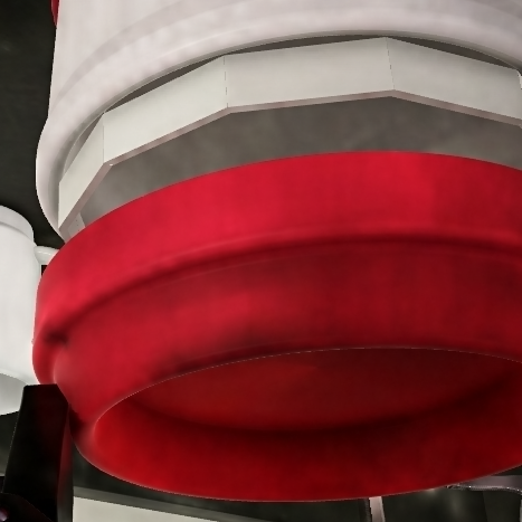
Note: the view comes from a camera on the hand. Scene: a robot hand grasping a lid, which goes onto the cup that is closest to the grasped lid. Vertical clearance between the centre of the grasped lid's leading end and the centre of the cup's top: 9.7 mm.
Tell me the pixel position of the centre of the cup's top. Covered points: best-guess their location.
x=307, y=238

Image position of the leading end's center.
x=310, y=304

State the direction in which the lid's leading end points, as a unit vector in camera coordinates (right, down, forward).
[0.00, -0.89, 0.46]

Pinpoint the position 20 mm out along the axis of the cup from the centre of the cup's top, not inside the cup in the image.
x=319, y=352

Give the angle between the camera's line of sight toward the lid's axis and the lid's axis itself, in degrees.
65 degrees

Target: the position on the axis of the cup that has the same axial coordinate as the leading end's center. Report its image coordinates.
x=313, y=291

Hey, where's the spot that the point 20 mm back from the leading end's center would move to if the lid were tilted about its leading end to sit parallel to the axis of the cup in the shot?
x=322, y=421

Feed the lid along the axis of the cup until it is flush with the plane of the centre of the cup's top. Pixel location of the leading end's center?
x=304, y=251

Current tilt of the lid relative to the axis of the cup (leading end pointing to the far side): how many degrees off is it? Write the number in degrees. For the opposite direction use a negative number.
1

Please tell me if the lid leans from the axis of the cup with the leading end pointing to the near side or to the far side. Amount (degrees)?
far side, 1 degree

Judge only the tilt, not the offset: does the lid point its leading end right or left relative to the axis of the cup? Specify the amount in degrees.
0 degrees

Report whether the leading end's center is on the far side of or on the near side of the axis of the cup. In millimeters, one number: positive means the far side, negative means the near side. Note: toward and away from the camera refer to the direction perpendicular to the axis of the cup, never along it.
4.9

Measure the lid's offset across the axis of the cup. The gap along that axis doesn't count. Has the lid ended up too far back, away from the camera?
Yes

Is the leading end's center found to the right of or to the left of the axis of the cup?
left

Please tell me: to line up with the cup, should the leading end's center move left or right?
right
